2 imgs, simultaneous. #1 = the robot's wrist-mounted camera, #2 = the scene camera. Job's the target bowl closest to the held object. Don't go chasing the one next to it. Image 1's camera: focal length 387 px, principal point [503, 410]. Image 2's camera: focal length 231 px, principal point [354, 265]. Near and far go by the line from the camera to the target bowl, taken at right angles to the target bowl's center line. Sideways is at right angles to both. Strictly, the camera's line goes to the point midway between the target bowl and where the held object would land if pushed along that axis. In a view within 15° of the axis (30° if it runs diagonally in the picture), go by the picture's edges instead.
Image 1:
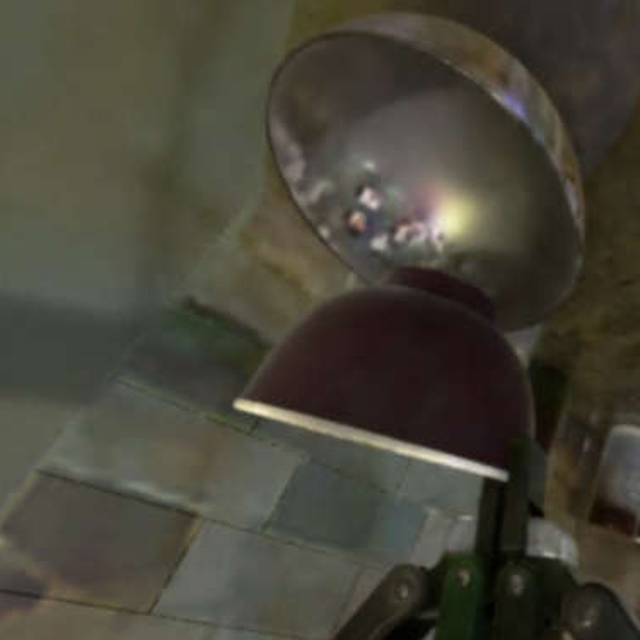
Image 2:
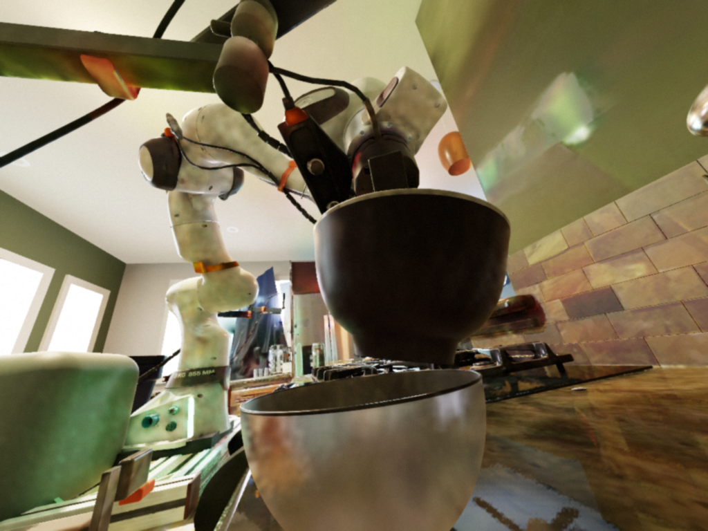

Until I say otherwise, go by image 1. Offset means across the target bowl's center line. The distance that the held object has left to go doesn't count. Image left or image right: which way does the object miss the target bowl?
Image right
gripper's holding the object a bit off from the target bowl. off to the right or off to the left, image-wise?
to the right
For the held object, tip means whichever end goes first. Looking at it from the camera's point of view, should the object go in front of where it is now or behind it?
front
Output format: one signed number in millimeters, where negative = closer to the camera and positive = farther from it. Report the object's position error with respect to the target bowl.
18
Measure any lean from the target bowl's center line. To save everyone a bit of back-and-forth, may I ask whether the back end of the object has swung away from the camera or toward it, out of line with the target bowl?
Away
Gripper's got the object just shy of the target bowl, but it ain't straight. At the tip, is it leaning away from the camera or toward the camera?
Toward
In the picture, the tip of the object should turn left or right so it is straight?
right
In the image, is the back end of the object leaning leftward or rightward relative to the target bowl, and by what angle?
Rightward, 8°
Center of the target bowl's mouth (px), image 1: [427, 234]
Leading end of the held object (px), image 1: [442, 300]
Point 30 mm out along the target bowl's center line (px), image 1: [394, 294]
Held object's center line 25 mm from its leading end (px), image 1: [425, 354]
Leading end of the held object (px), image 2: [402, 358]
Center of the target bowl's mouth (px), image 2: [361, 384]
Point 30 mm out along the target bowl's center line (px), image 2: [354, 329]
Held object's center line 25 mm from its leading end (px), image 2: [403, 311]
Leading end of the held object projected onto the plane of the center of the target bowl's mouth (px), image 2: [406, 380]
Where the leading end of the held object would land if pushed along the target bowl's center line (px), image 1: [451, 281]
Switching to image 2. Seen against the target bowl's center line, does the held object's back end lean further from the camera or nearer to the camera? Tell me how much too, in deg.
3° nearer
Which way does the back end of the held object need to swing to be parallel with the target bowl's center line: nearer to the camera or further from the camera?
Further
